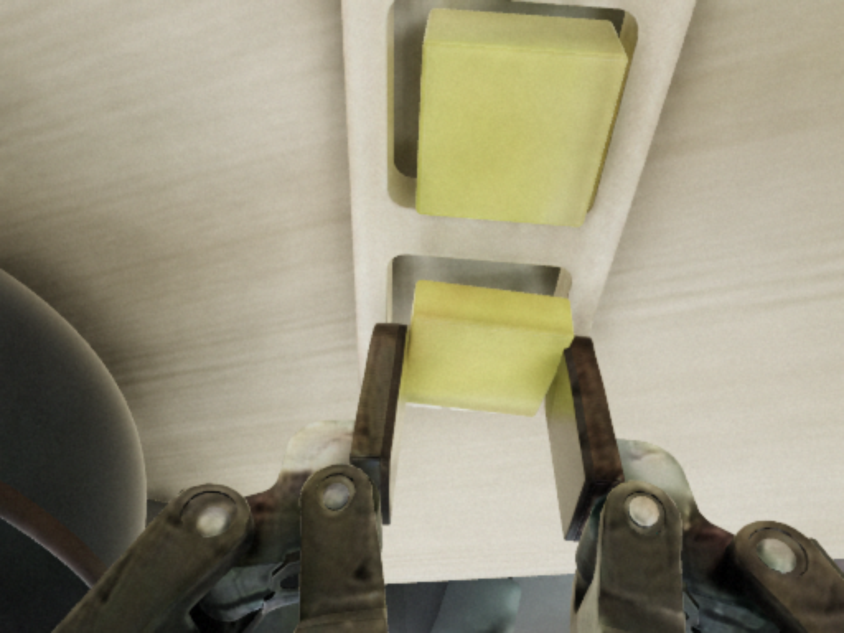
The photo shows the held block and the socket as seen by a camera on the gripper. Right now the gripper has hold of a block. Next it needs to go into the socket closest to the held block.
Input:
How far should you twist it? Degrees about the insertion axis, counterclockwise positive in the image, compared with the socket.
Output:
+4
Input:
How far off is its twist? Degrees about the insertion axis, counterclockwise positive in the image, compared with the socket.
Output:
-4
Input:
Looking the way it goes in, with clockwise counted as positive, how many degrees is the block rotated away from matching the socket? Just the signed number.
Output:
+4
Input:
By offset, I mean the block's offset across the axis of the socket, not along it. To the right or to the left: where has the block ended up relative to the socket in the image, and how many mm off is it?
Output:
To the right, 2 mm
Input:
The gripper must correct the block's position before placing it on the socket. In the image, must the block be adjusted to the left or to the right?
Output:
To the left
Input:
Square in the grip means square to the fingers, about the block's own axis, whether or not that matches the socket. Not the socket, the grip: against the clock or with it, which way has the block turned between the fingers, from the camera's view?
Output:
with
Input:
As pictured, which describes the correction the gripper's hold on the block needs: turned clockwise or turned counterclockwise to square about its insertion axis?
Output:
It needs to be turned counterclockwise.
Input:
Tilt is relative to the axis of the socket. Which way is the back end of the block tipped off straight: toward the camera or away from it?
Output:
The back end is tipped away from the camera.
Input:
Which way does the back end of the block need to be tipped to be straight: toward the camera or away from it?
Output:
The back end needs to be tipped toward the camera.
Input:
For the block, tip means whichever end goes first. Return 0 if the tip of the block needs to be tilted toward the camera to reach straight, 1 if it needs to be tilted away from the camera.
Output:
1
